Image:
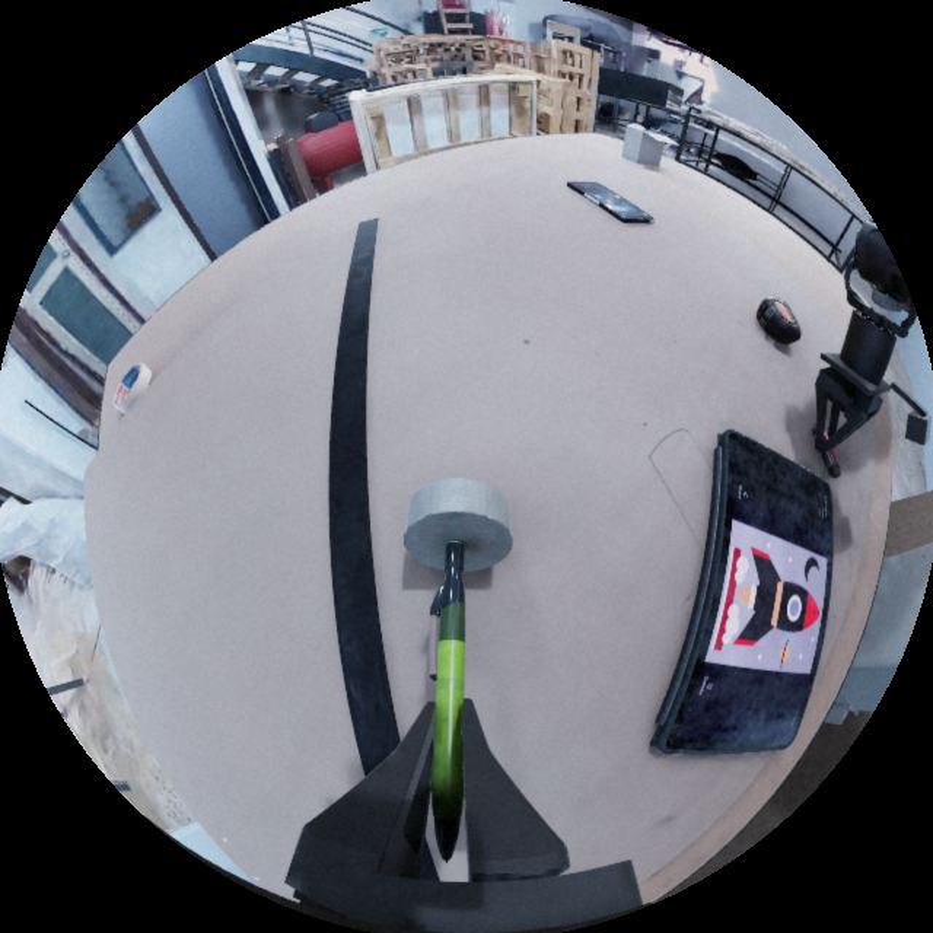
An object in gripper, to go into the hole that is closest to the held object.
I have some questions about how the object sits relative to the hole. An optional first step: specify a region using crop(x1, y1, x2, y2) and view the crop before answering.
crop(390, 490, 540, 640)
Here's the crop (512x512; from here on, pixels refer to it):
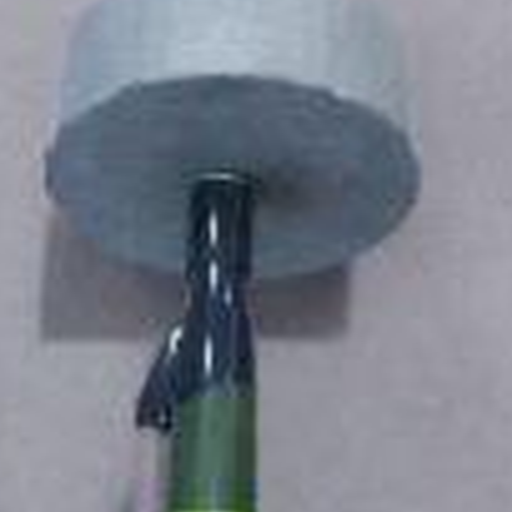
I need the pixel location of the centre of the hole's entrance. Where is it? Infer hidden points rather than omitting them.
(232, 191)
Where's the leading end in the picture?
(222, 184)
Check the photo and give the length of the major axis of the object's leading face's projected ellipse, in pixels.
55 px
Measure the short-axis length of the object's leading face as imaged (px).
29 px
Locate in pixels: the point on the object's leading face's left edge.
(194, 183)
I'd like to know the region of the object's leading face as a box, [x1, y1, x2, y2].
[194, 169, 249, 198]
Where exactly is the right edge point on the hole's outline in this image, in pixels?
(269, 192)
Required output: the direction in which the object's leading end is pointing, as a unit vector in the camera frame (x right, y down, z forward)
[0.01, -0.69, 0.72]
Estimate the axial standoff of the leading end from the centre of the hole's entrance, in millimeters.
0.1 mm
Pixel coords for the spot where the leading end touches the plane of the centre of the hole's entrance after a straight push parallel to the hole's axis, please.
(222, 183)
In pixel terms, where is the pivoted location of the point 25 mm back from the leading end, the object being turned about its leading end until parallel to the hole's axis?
(216, 333)
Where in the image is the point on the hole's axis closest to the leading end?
(232, 192)
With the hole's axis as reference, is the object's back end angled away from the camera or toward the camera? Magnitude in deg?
away, 1.2°
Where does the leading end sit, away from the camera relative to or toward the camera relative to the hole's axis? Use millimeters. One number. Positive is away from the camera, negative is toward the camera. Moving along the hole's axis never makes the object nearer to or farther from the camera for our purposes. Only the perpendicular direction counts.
-2.0
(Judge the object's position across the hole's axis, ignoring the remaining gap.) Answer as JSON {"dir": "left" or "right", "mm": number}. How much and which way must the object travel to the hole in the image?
{"dir": "right", "mm": 1.5}
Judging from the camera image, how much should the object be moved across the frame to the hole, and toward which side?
1.5 mm toward the right
